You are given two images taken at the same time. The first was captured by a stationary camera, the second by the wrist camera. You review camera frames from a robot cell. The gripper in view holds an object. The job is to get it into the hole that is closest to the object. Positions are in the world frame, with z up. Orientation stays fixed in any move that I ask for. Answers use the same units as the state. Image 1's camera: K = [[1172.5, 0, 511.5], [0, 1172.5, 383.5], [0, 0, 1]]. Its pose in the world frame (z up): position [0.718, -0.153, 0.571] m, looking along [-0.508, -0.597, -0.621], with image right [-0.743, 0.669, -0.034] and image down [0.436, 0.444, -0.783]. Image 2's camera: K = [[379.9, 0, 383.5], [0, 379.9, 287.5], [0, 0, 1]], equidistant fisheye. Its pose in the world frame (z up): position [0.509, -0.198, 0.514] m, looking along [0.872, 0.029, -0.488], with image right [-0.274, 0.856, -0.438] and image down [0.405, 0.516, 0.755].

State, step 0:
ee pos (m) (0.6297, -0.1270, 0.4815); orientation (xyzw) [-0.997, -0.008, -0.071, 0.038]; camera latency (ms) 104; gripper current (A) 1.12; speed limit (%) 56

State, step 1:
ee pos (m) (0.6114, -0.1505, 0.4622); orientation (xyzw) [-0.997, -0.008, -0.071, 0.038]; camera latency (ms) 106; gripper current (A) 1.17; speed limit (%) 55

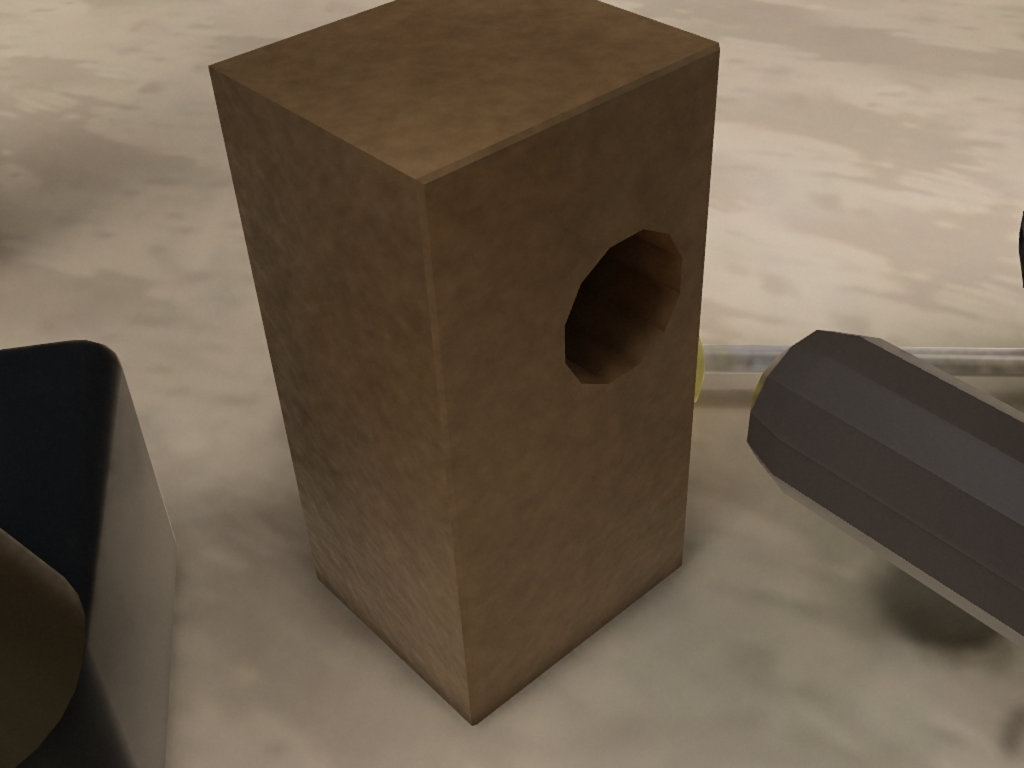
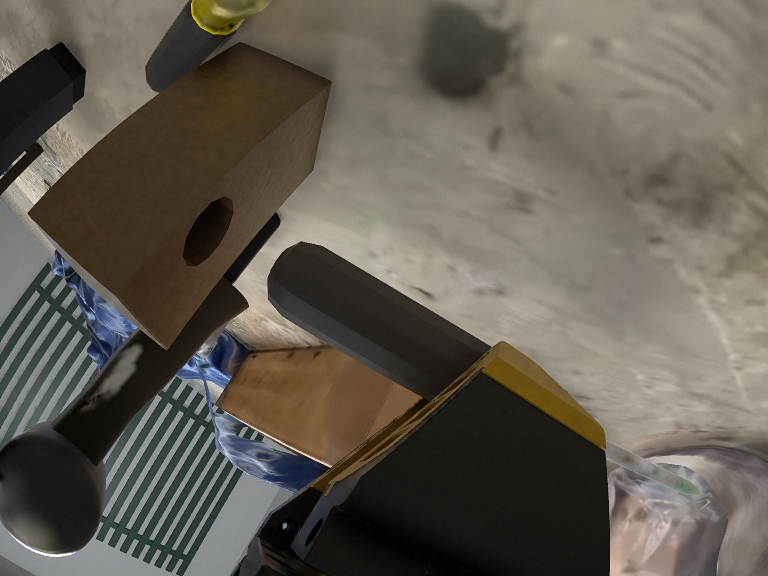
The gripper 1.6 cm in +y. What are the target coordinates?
(0.6114, -0.1345, 0.4622)
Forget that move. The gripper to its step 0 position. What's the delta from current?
(0.0183, 0.0235, 0.0193)
